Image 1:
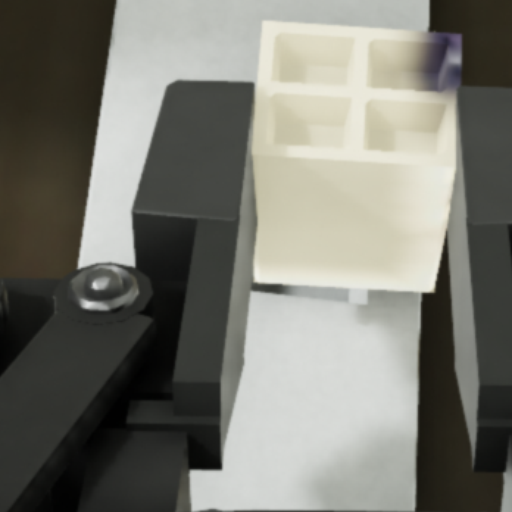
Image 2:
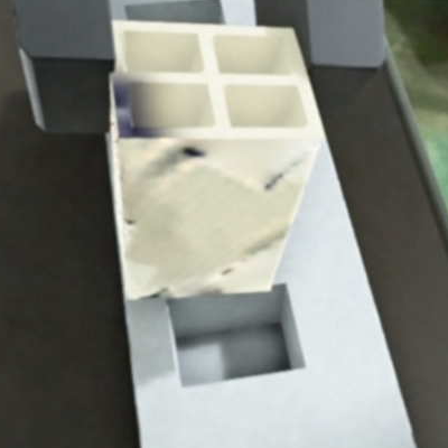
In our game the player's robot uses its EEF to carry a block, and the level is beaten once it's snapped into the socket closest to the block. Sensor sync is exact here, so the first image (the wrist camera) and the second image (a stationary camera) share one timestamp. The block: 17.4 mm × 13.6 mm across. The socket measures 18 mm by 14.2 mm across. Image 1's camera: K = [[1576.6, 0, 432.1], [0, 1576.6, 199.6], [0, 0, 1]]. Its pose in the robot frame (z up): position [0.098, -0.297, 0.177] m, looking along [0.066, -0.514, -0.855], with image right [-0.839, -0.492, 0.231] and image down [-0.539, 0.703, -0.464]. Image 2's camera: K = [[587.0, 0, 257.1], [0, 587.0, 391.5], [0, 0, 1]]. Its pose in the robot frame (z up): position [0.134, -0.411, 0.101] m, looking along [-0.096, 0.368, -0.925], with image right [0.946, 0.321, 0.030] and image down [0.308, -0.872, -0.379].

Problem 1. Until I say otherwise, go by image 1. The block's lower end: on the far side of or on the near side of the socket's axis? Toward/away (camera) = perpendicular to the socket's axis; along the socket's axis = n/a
near side

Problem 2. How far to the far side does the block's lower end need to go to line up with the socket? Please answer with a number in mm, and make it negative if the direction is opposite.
4.1

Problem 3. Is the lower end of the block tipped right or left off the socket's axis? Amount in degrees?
right, 8°

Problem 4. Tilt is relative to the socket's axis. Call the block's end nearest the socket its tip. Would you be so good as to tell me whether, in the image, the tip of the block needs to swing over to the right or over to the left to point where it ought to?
It needs to swing 8° over to the left.

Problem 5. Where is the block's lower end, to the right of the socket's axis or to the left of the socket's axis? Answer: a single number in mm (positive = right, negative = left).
5.4

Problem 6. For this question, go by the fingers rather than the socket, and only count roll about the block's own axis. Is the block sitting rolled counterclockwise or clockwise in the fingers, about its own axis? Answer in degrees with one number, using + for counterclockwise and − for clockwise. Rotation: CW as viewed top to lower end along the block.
-1
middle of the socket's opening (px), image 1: [287, 234]
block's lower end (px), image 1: [347, 225]
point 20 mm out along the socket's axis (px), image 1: [318, 142]
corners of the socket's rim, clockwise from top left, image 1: [209, 166], [372, 187], [367, 304], [196, 284]
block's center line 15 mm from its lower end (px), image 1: [354, 146]
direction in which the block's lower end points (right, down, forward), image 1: [-0.09, 0.49, 0.87]
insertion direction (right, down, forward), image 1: [-0.23, 0.46, 0.86]
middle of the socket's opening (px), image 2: [234, 333]
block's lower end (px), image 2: [193, 247]
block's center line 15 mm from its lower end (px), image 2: [204, 156]
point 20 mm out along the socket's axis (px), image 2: [233, 248]
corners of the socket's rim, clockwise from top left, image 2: [165, 299], [286, 282], [306, 368], [178, 388]
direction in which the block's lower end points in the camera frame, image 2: [-0.17, 0.39, 0.91]
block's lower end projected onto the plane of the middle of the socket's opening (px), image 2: [200, 305]
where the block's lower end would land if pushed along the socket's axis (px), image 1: [323, 284]
